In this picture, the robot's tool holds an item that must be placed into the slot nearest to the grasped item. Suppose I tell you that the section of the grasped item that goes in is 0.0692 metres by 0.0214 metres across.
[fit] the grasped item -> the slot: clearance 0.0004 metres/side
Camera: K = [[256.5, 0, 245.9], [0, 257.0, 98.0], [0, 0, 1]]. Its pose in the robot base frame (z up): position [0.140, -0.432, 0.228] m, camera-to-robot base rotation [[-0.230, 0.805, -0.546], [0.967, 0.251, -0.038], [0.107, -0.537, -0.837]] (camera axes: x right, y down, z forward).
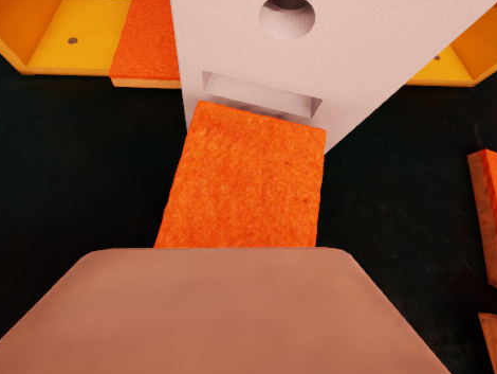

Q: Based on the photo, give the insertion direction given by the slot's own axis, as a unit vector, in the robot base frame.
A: [-1.00, -0.04, 0.00]
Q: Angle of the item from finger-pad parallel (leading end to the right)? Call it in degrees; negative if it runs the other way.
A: 12
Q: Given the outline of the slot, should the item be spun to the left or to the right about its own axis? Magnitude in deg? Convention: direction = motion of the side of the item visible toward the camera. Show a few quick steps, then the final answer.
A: Across its leading end, its midline runs from (200, 103) to (321, 133)
Matched to the slot, that would run from (200, 104) to (321, 133)
So it's rolled about 2° to the right
Answer: Left, 2°
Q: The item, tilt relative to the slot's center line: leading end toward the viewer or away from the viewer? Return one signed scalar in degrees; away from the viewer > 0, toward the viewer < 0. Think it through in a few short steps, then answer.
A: If it were straight, the item would be seen about 61° from end-on
It's seen about 73° from end-on
Its tail end leans 73 - 61 = 12° away from the viewer, so its leading end points toward the viewer
Answer: -12
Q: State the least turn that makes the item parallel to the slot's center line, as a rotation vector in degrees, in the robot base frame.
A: [1, -12, 1]
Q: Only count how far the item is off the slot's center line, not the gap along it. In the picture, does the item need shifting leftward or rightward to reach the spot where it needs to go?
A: It needs shifting leftward.
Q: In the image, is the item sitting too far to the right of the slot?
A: Yes
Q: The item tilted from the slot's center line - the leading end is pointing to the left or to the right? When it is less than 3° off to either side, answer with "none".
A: none
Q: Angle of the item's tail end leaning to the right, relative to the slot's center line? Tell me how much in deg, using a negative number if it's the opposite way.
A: -1
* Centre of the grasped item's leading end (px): (261, 118)
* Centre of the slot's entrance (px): (260, 95)
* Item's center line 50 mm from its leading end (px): (240, 217)
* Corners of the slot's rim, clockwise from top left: (202, 70), (325, 99), (311, 118), (202, 92)
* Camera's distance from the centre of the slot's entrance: 15.1 cm
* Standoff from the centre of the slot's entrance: 15.9 mm
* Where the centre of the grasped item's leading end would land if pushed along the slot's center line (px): (265, 95)
